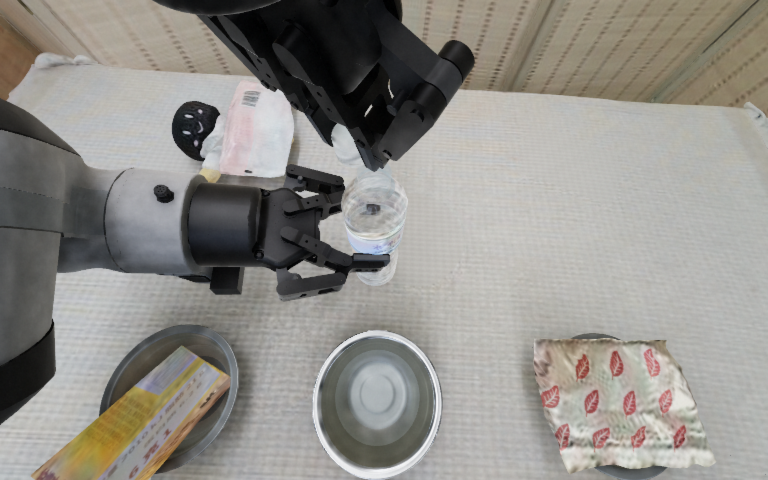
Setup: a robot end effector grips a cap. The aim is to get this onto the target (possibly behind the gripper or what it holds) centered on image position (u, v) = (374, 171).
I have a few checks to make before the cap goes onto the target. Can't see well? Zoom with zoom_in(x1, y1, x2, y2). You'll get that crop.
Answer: zoom_in(310, 80, 440, 210)
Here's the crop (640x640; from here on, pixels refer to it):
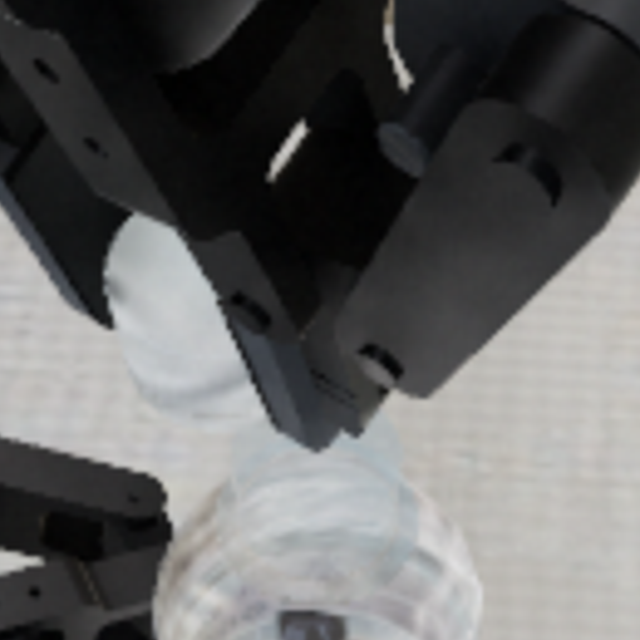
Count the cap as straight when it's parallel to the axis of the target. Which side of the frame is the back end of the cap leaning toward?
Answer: Left
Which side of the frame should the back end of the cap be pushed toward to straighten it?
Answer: Right
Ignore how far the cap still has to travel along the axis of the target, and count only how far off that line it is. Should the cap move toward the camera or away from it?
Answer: toward
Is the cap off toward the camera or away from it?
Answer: away
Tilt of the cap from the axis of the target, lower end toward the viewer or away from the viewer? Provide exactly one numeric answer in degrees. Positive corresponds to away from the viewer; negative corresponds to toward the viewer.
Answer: 4
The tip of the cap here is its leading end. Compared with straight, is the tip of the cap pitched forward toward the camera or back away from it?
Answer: The tip is pitched back away from the camera.
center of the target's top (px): (316, 451)
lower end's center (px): (231, 340)
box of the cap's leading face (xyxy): [125, 252, 338, 432]
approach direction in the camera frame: [-0.03, 0.40, 0.92]
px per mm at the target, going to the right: 6.9
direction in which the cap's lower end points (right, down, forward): [0.05, 0.34, 0.94]
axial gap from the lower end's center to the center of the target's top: 10 mm
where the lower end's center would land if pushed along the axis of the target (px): (236, 388)
